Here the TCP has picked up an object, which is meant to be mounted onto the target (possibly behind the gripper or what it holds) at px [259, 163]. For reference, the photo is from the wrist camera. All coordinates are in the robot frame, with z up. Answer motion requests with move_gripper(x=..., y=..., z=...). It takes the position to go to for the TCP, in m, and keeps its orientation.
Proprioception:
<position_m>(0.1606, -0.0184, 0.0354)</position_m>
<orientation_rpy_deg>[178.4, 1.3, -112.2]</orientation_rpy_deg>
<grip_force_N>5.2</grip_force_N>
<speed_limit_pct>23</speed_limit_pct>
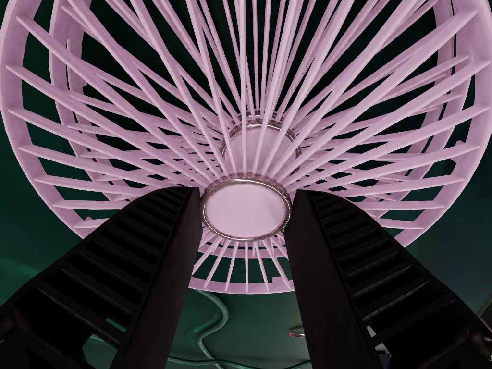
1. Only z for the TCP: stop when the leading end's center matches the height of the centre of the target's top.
move_gripper(x=0.1606, y=-0.0184, z=0.0299)
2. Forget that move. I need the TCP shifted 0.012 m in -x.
move_gripper(x=0.1486, y=-0.0184, z=0.0354)
